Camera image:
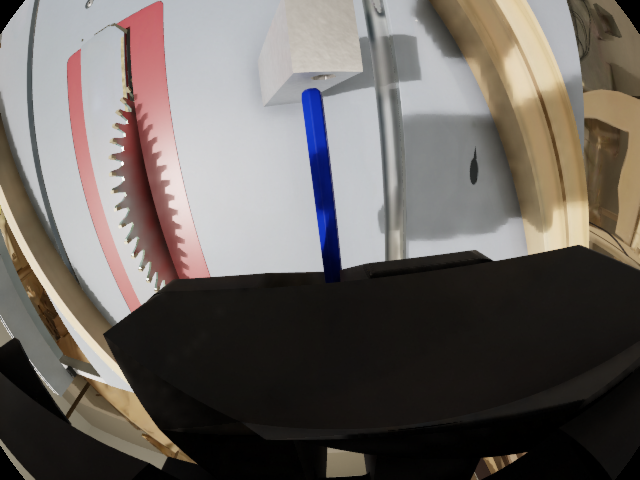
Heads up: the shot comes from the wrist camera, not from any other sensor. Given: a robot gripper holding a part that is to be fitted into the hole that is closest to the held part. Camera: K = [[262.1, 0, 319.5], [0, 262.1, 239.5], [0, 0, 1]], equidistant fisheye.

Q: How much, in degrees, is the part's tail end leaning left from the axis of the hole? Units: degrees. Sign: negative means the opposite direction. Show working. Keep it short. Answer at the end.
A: Leading end at (310, 89)
50 mm back along its center line: (329, 241)
If it were straight, that would be at (327, 239)
The difference has a component of 1.6 px right
At about 2.93 px/mm, that's 1.6 / 2.93 = 0.5 mm
Its tail end leans asin(0.5 / 50) = 1° that way, so its leading end points left
=> -1
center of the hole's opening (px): (323, 77)
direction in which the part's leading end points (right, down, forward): [-0.12, -0.92, -0.37]
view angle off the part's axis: 79°
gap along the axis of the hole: 3.5 mm
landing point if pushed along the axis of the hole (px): (309, 78)
